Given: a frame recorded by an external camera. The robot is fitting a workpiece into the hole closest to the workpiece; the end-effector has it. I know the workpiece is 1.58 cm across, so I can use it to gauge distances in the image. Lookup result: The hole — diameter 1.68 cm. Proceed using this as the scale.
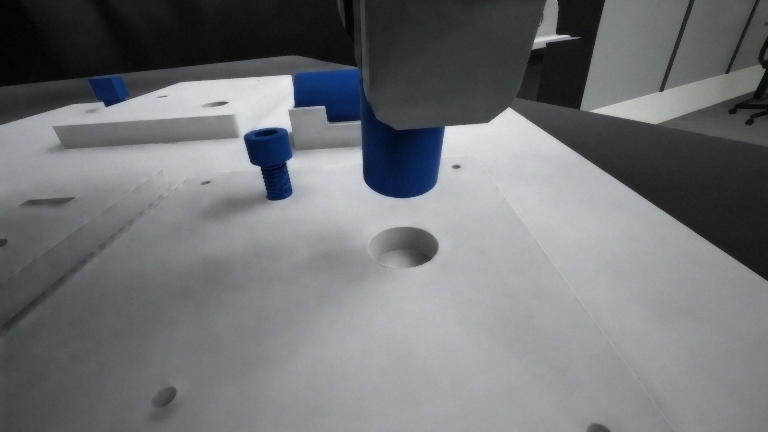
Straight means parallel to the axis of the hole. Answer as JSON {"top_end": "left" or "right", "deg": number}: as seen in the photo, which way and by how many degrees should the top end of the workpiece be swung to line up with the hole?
{"top_end": "left", "deg": 4}

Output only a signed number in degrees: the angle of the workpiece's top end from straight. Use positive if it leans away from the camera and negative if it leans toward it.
-12

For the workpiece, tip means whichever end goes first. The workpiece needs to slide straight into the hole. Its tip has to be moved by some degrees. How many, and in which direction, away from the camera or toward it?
12 degrees, toward the camera.

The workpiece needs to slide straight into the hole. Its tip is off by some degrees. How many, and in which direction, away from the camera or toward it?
12 degrees, away from the camera.
